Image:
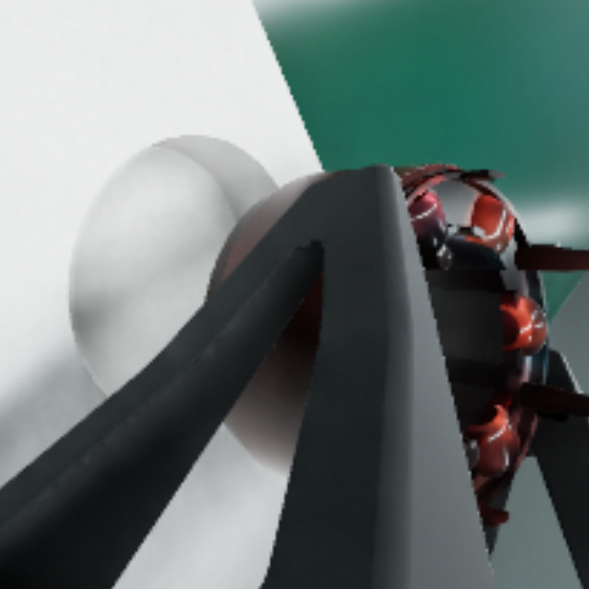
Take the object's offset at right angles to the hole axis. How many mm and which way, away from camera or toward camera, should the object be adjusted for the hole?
12 mm toward the camera.

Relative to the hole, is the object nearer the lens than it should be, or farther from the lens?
Farther

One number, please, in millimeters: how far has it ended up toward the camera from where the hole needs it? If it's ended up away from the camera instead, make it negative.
-12 mm

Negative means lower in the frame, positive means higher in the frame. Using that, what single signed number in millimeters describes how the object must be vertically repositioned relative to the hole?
+6 mm

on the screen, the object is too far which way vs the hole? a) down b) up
a

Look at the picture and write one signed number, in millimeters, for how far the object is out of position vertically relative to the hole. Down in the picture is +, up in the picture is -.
+6 mm
